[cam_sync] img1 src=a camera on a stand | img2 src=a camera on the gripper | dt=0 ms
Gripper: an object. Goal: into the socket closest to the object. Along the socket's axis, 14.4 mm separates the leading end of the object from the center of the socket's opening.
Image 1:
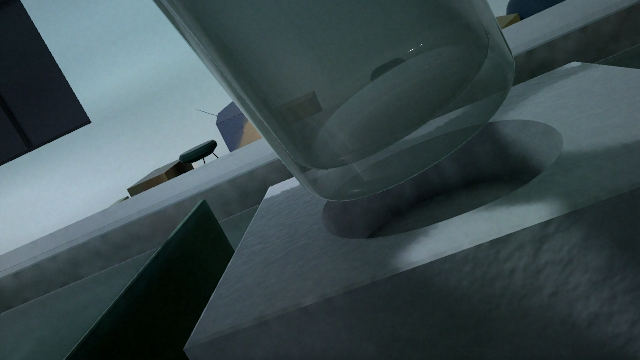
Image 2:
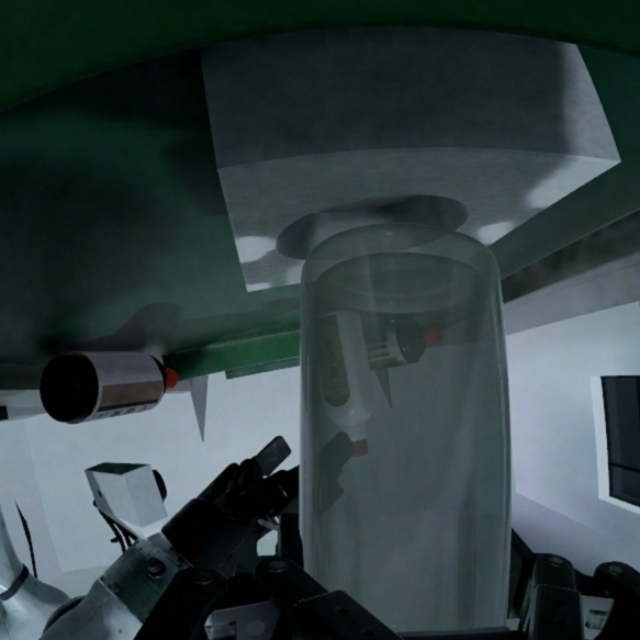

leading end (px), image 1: [402, 123]
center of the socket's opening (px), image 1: [430, 171]
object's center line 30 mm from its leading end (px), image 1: [344, 33]
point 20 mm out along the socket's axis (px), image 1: [404, 105]
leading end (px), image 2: [398, 267]
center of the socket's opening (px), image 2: [372, 231]
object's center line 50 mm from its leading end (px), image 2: [403, 411]
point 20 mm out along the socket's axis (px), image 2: [383, 286]
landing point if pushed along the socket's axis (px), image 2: [390, 228]
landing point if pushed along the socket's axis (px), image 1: [419, 168]
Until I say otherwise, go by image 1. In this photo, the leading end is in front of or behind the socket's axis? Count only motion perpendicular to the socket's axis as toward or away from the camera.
behind
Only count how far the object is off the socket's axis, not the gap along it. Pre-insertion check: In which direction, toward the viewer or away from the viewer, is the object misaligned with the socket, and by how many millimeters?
Away from the viewer, 6 mm
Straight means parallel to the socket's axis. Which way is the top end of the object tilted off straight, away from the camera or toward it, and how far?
Toward the camera, 11 degrees
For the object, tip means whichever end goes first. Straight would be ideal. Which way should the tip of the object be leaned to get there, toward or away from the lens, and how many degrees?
Toward the lens, 11°
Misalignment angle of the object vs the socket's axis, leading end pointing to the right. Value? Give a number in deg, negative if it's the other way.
10
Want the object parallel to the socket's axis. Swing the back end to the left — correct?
no
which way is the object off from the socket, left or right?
left
